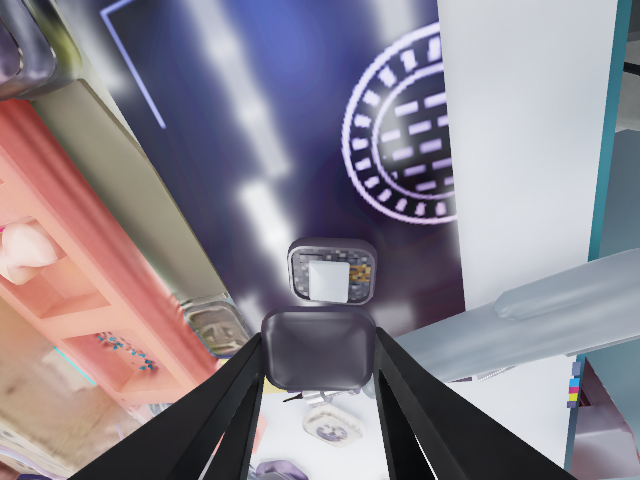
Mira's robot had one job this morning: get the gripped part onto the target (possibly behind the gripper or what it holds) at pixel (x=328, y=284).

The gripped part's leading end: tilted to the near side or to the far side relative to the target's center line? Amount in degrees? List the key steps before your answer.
Leading end at (318, 347)
10 mm back along its center line: (318, 366)
If it were straight, that would be at (314, 371)
The difference has a component of 4.6 px to the near side
At about 1.8 px/mm, that's 4.6 / 1.8 = 2.6 mm
Its back end leans asin(2.6 / 10) = 15° that way, so its leading end points to the far side
Answer: far side, 15°

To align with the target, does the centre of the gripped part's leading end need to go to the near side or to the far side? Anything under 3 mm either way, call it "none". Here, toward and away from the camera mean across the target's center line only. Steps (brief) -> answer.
Leading end at (318, 347), target at (328, 284)
Gap along the axis ≈ 38.7 mm
Pushed straight on, it lands at (328, 283)
Its miss has a component of 0.7 px to the near side
Scale that way ≈ 1.56 px/mm
Offset = 0.7 / 1.56 = 0.4 mm
Answer: none

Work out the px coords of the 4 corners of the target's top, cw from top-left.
(307, 262), (349, 265), (347, 304), (309, 300)

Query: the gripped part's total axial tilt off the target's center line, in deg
16°
